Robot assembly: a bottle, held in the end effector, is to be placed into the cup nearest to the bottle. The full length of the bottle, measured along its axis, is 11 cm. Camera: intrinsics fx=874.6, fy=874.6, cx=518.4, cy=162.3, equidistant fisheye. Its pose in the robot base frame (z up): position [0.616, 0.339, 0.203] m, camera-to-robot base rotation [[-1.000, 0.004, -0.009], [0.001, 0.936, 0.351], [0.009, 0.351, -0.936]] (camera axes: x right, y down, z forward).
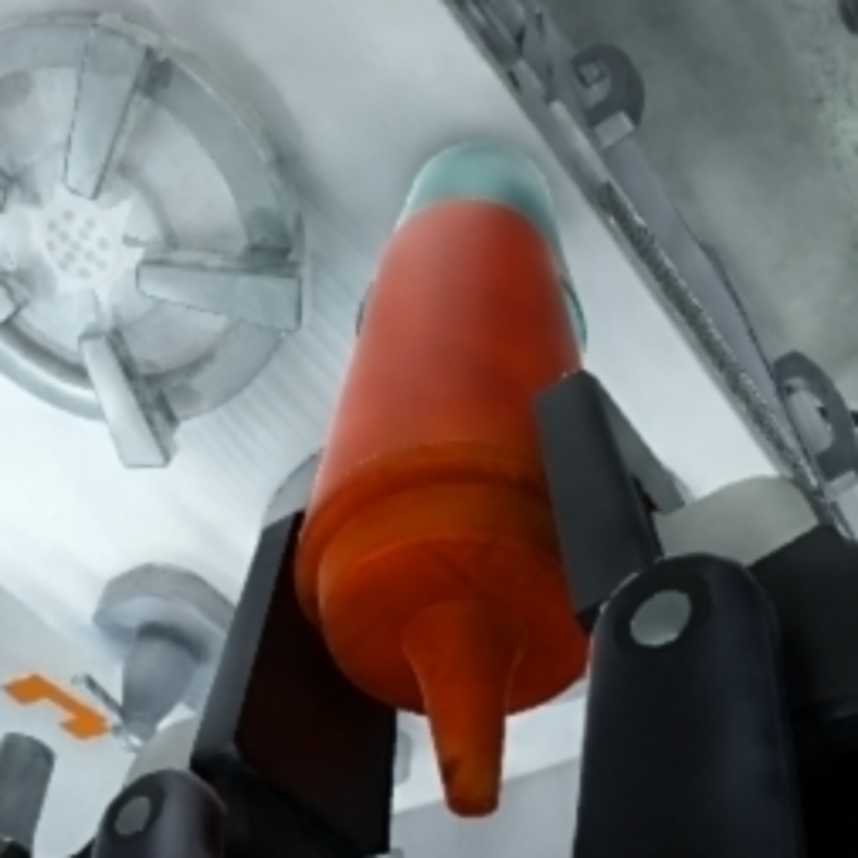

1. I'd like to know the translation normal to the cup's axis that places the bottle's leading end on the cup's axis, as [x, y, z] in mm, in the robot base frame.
[0.3, 17.1, 0.0]
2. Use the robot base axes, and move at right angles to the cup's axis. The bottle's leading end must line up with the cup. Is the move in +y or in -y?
+y
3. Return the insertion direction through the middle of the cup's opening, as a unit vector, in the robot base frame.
[0.00, 0.00, -1.00]
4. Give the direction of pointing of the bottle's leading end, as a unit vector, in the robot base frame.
[0.04, 0.10, -0.99]
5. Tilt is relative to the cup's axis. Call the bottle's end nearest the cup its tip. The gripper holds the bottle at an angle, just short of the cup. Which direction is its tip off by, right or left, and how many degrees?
Left, 2 degrees
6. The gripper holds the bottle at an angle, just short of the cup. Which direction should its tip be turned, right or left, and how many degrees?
Right, 2 degrees
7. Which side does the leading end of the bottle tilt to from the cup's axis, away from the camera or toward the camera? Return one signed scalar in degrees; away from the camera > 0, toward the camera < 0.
6
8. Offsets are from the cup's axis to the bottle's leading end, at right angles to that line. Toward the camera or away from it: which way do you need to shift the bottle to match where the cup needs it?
Away
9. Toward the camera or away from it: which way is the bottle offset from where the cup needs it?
Toward
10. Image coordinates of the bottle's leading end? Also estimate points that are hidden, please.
(468, 283)
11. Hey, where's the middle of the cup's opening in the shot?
(470, 342)
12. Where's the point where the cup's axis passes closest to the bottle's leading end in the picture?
(469, 358)
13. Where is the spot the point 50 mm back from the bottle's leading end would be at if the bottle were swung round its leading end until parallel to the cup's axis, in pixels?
(453, 452)
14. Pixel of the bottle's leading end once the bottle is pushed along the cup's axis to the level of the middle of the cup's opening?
(469, 267)
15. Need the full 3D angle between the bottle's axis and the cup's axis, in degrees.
6°
